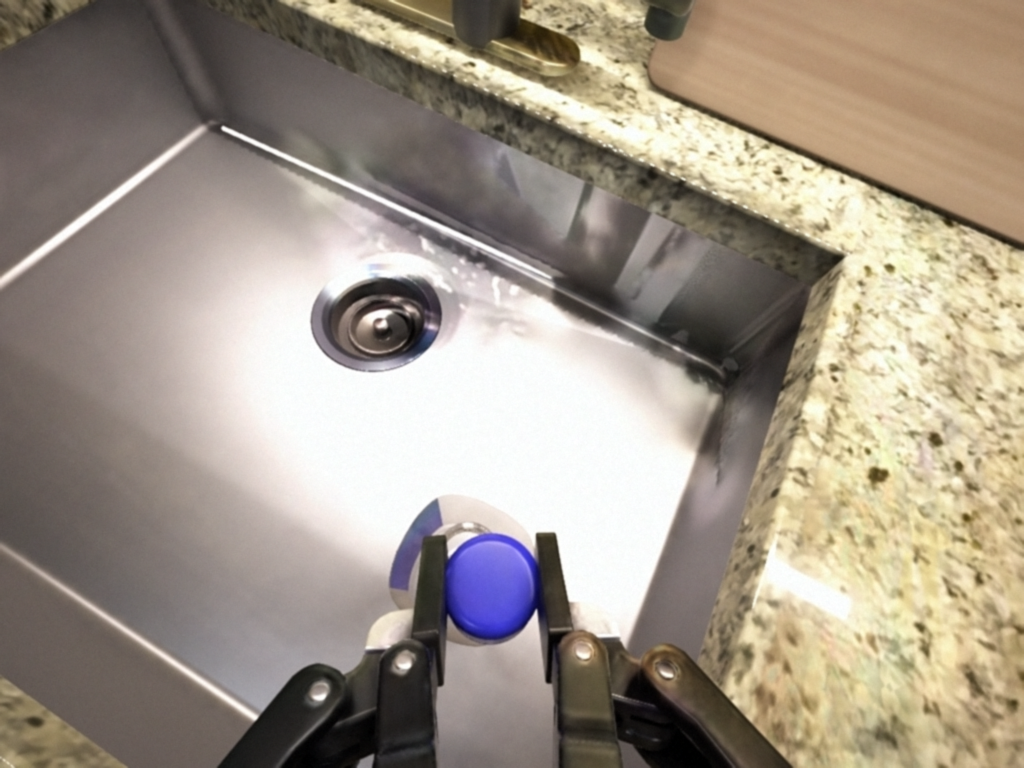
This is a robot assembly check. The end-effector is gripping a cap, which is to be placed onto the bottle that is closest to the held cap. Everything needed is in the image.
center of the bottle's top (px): (468,555)
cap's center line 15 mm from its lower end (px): (491,585)
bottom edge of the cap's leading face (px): (490,645)
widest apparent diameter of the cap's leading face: 96 px
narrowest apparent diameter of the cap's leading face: 89 px
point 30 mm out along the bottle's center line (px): (469,547)
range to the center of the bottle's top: 19.6 cm
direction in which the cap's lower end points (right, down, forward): [-0.04, 0.55, 0.84]

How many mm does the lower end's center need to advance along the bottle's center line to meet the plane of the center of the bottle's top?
Hard to tell when looking along the axis: roughly 6 to 26 mm. A look from the side would settle it.
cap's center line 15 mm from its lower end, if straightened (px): (493,593)
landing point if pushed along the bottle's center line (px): (487,595)

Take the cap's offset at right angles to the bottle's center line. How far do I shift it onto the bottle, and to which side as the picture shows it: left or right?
8 mm to the left

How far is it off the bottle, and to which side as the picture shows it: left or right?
8 mm to the right

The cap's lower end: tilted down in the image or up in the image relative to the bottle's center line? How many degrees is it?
down, 8.6 deg

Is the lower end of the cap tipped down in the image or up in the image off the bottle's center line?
down

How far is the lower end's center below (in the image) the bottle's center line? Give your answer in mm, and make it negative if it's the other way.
14

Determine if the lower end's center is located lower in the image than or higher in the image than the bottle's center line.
lower
